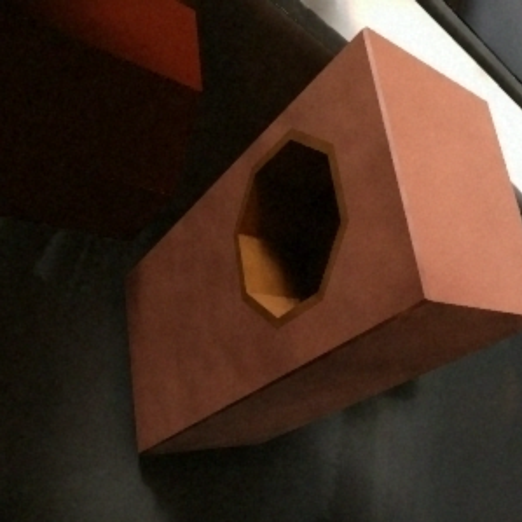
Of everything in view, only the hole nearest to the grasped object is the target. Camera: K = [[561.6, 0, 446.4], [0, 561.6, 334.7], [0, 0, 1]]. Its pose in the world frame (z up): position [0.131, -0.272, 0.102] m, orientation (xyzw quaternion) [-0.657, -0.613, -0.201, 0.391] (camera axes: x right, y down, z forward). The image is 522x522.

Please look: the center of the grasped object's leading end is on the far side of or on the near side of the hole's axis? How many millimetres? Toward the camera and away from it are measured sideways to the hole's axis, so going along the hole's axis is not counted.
Near side, 12.1 mm

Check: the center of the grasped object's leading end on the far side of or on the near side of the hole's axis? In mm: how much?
Near side, 12.1 mm

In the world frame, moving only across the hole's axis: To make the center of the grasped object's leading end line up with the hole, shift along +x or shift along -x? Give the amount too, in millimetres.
+x, 1.9 mm

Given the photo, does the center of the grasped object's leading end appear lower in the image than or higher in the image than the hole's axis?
Higher

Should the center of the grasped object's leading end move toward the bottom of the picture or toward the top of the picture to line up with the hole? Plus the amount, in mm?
Down, 10.1 mm

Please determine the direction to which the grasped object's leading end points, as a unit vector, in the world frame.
[0.01, 1.00, 0.00]

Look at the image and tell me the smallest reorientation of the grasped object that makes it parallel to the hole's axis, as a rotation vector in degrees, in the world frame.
[0, 0, 1]
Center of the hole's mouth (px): (284, 228)
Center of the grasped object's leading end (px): (149, 123)
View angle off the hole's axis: 58 deg
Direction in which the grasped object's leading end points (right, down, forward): [0.65, 0.07, 0.76]
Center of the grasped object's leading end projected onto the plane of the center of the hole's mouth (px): (334, 183)
